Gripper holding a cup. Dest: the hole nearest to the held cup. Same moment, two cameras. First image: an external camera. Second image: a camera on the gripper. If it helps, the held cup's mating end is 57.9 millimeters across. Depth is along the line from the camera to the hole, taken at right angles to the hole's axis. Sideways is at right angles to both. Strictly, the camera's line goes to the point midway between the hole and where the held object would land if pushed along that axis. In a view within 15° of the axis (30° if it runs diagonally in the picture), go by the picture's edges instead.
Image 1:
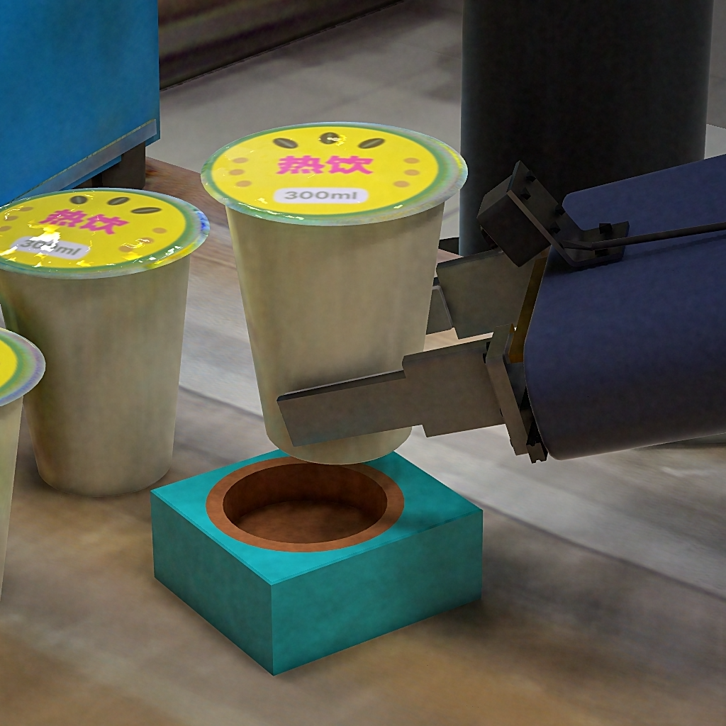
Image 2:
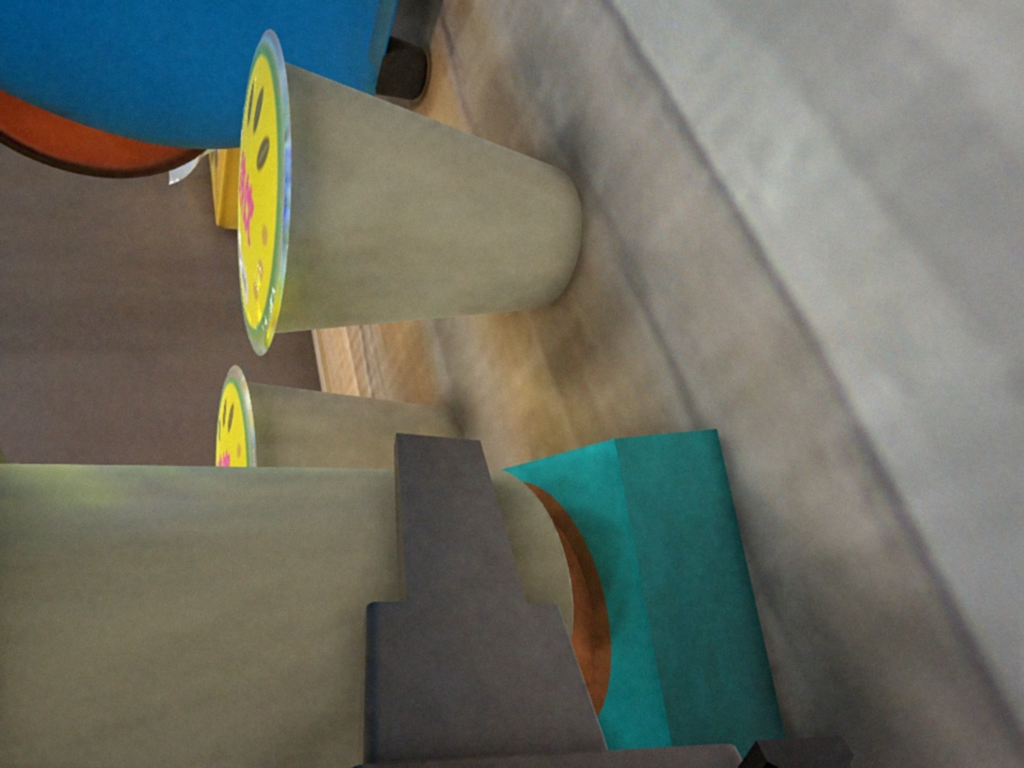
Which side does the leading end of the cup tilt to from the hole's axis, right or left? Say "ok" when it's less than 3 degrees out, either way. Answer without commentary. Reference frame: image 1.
ok
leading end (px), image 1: (339, 430)
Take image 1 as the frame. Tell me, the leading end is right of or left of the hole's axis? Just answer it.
right
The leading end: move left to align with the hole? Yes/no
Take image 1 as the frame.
yes
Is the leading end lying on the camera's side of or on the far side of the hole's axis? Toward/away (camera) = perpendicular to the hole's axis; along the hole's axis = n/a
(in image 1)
far side
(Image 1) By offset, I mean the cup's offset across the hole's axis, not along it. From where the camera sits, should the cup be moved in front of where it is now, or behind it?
in front
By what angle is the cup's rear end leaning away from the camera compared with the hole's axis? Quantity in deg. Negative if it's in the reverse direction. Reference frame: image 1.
-1
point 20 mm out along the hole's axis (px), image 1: (304, 454)
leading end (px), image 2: (514, 575)
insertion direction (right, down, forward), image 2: [0.85, -0.03, 0.52]
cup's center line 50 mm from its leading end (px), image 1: (336, 310)
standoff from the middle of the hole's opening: 17.5 mm
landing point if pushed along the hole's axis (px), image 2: (568, 563)
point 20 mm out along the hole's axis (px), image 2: (471, 619)
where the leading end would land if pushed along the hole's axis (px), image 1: (339, 472)
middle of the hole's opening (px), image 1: (305, 502)
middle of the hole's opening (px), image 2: (530, 603)
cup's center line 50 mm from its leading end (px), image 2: (314, 623)
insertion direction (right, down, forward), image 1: [0.01, 0.90, 0.44]
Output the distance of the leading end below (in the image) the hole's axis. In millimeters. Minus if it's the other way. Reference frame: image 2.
-8.4
